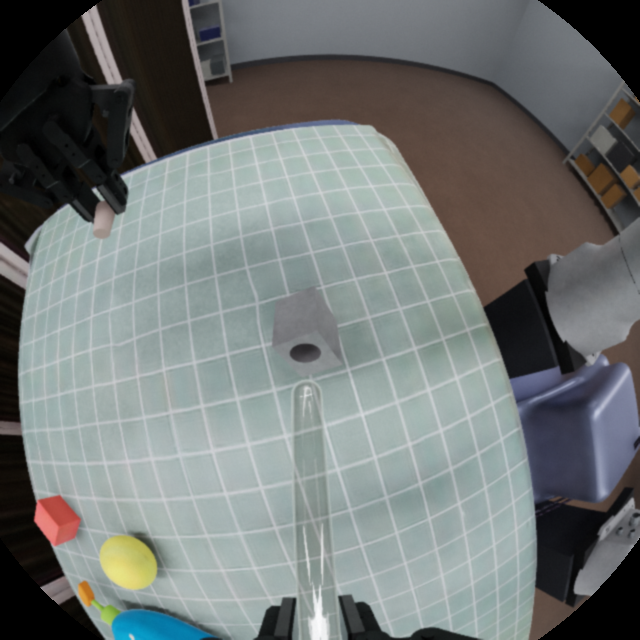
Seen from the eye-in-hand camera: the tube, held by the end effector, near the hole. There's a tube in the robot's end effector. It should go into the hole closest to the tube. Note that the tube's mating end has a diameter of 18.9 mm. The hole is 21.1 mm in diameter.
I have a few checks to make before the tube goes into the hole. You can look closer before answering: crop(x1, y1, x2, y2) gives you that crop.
crop(210, 270, 410, 470)
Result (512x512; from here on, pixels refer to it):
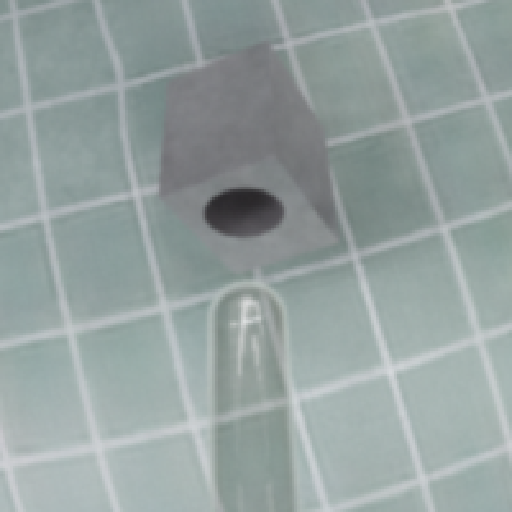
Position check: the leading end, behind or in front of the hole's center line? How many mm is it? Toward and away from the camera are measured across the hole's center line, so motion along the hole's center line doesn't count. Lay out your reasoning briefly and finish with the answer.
Leading end at (246, 286), hole at (244, 213)
Gap along the axis ≈ 21.1 mm
Pushed straight in, it lands at (244, 218)
Its miss has a component of 5.0 px away from the viewer
Scale that way ≈ 2.29 px/mm
Offset = 5.0 / 2.29 = 2.2 mm
So: 2.2 mm behind
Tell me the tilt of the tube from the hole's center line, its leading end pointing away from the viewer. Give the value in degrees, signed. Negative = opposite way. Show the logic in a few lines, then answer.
If it were straight, the tube would be seen about 58° from end-on
It's seen about 58° from end-on
Its rear end leans 58 - 58 = 0°
So: 0
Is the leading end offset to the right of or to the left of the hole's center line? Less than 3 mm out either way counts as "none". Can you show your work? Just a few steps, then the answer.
Leading end at (246, 286), hole at (244, 213)
Gap along the axis ≈ 21.1 mm
Pushed straight in, it lands at (244, 218)
Its miss has a component of 0.4 px to the left
Scale that way ≈ 3.78 px/mm
Offset = 0.4 / 3.78 = 0.1 mm
So: none
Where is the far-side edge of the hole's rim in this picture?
(245, 237)
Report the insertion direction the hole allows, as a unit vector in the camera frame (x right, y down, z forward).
[-0.06, -0.71, 0.70]
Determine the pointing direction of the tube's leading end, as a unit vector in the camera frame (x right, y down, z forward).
[-0.06, -0.71, 0.71]
